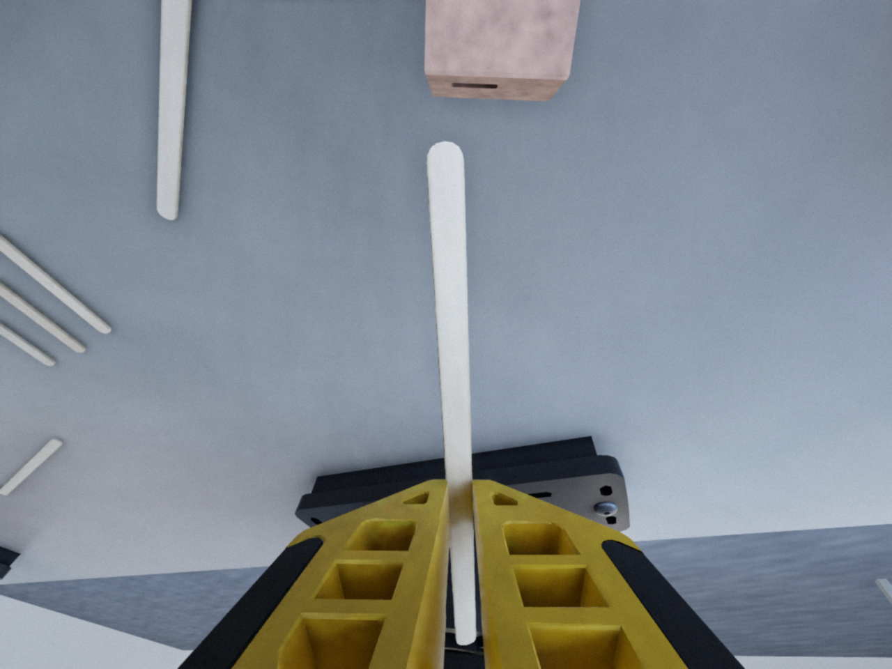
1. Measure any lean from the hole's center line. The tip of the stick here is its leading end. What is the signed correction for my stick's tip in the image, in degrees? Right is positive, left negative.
5°
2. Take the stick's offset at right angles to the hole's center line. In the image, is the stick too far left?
Yes
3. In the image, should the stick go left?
No
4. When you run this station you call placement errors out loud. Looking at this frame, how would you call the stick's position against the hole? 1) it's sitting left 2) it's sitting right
1
